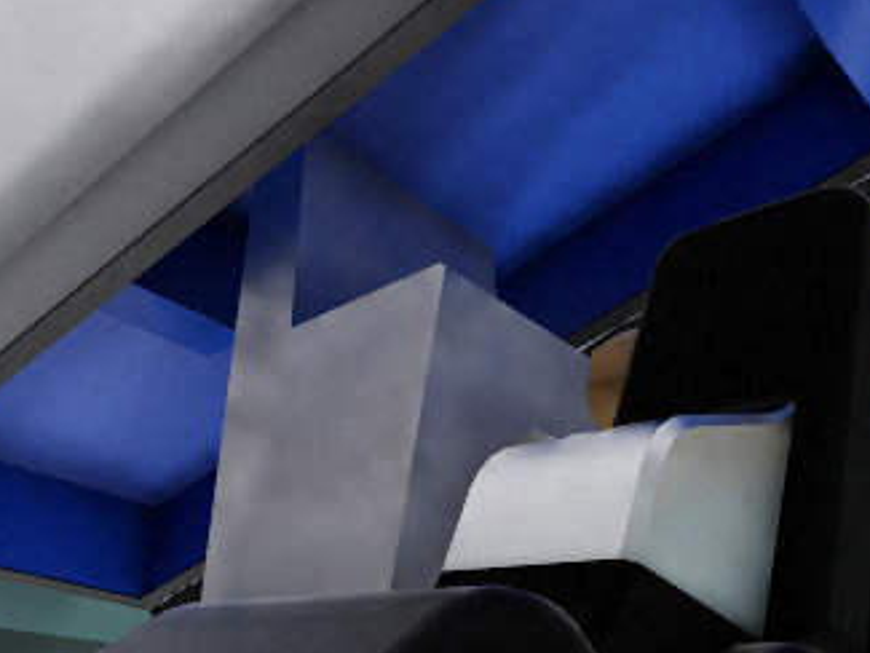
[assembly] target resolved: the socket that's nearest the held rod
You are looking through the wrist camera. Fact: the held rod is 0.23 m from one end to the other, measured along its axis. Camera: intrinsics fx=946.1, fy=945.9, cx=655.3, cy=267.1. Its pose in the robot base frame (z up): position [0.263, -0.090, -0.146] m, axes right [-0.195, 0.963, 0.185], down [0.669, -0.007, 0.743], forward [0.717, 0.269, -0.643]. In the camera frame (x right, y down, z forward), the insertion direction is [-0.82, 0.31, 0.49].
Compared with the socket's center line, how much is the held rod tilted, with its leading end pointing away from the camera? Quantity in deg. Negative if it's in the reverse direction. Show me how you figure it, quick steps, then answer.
Leading end at (623, 396)
10 mm back along its center line: (700, 380)
If it were straight, that would be at (706, 371)
The difference has a component of 6.9 px toward the camera
At about 5.01 px/mm, that's 6.9 / 5.01 = 1.4 mm
Its tail end leans asin(1.4 / 10) = 8° that way, so its leading end points away from the camera
Answer: 8
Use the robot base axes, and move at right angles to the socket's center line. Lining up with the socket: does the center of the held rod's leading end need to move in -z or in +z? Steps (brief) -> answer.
Move down in the image ≈ 7.5 mm, along [0.47, 0.20, 0.86]
Move away from the camera ≈ -0.2 mm, along [0.52, 0.73, -0.46]
z: 7.5 × 0.86 + -0.2 × -0.46 = 6.5 mm
Answer: +z
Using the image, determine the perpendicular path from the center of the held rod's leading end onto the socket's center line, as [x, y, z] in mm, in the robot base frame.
[3.5, 1.4, 6.5]
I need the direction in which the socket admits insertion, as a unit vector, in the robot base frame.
[0.72, -0.66, -0.24]
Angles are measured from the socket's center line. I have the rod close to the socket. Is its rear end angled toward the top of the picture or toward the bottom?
Bottom
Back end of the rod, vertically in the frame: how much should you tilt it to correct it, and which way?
4°, up
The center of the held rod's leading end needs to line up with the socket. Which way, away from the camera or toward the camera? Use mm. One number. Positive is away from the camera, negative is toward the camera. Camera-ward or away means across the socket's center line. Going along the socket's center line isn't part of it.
-0.2
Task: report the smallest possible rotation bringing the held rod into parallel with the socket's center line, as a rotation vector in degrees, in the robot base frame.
[-6, -4, -5]
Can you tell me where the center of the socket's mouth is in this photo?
(546, 493)
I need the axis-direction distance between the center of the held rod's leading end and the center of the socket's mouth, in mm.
12.7
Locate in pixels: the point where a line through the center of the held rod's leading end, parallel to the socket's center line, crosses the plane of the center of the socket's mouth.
(530, 424)
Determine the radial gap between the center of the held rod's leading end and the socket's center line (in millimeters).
7.5
